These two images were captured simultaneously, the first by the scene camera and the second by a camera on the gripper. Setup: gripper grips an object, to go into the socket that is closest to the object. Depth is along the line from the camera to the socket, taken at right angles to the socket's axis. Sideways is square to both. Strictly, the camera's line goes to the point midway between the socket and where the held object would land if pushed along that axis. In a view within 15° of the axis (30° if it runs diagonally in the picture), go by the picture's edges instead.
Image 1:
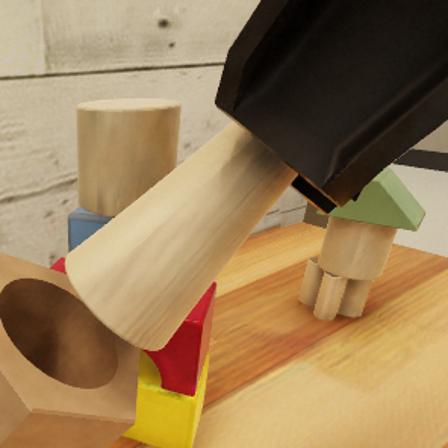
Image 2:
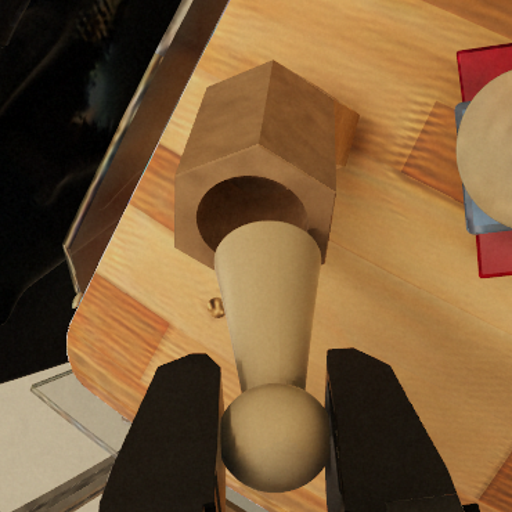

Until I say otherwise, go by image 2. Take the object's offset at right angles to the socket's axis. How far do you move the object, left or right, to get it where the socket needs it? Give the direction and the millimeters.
4.9 mm left
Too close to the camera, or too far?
Too far.
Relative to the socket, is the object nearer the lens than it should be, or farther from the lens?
Farther
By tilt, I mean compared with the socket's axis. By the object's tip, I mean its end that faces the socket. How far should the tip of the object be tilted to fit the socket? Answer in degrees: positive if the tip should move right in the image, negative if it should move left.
+6°
